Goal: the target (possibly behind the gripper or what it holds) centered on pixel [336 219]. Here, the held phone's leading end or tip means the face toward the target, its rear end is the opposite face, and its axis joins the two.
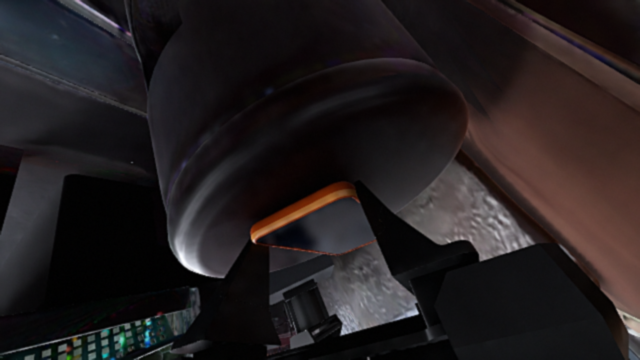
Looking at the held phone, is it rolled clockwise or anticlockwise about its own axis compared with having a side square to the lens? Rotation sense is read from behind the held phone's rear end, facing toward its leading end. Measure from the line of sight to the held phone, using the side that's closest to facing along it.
anticlockwise

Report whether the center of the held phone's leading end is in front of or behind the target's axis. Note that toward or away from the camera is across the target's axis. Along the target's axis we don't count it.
in front

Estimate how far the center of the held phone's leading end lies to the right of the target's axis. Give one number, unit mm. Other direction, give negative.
-0.7

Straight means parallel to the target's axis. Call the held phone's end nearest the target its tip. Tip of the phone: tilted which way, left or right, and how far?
8° to the right

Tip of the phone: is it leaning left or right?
Right.
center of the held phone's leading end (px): (338, 224)
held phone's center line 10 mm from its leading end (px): (342, 234)
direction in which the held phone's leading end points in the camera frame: [-0.28, -0.83, 0.48]
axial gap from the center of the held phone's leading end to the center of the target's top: 11.3 mm
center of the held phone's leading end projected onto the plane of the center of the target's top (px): (333, 214)
